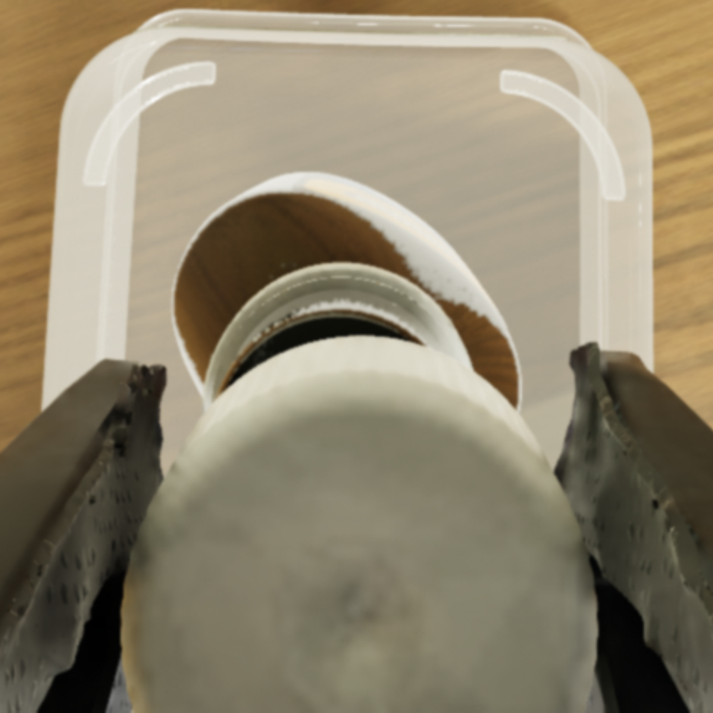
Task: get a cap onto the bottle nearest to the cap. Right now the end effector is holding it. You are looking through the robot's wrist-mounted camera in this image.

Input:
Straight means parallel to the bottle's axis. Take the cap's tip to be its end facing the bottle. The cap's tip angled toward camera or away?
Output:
away
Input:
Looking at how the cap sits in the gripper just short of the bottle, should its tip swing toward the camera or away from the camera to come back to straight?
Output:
Its tip should swing 3° toward the camera.
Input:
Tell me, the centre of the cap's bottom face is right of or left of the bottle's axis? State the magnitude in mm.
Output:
right, 2.7 mm
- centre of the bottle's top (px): (336, 444)
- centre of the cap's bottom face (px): (360, 548)
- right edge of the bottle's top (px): (466, 454)
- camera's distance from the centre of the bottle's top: 12.5 cm
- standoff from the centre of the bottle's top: 27.3 mm
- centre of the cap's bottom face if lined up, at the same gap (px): (324, 547)
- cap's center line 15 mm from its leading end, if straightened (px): (358, 637)
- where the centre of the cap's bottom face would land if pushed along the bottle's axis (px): (364, 445)
